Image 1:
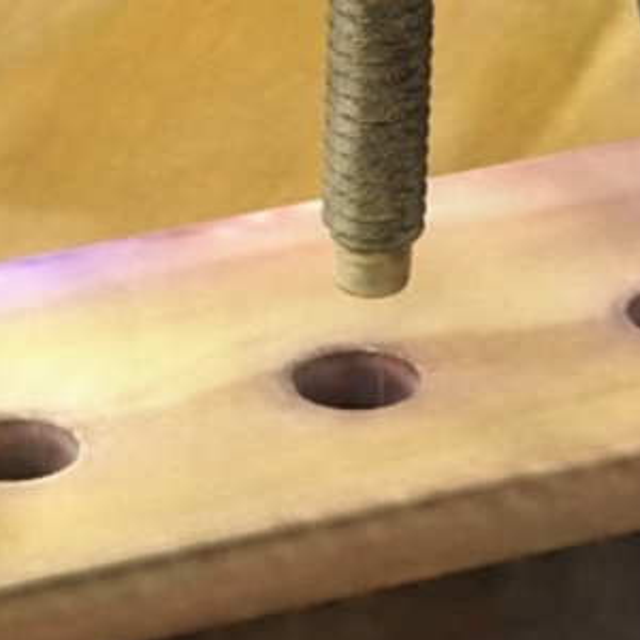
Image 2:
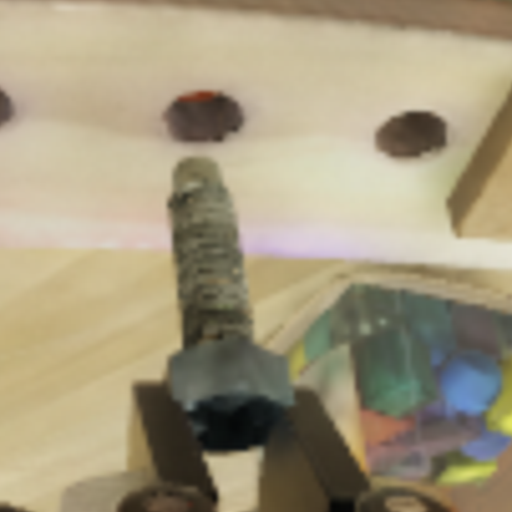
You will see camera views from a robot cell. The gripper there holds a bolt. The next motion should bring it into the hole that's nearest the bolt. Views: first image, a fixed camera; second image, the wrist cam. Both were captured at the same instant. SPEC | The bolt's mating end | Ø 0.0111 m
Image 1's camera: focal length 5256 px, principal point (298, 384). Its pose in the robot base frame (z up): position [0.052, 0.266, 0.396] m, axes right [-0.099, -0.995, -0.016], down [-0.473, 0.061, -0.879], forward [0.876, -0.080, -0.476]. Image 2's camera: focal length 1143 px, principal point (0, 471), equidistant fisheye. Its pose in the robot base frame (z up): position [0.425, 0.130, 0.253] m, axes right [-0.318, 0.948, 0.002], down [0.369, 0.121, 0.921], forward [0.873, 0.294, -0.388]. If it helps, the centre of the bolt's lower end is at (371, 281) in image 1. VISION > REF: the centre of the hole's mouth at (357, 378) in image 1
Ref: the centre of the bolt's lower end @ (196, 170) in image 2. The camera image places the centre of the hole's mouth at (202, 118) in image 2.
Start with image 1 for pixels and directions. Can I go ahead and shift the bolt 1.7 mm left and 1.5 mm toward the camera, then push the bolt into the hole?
Not yet. Swing the bolt's back end 2° left and 5° away from the camera, pivoting on its leading end. Then make that move, and slide it straight in.
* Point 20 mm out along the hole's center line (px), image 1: (355, 215)
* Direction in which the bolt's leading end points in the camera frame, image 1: [-0.02, 0.84, 0.54]
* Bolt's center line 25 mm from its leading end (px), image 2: (211, 285)
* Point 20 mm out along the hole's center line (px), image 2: (214, 209)
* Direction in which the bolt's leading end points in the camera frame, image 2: [0.00, -0.88, 0.47]
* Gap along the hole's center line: 11.2 mm
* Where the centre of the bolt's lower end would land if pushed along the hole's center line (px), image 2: (189, 120)
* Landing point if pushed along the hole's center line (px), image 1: (372, 371)
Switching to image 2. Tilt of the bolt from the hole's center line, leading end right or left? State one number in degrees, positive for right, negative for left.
-1
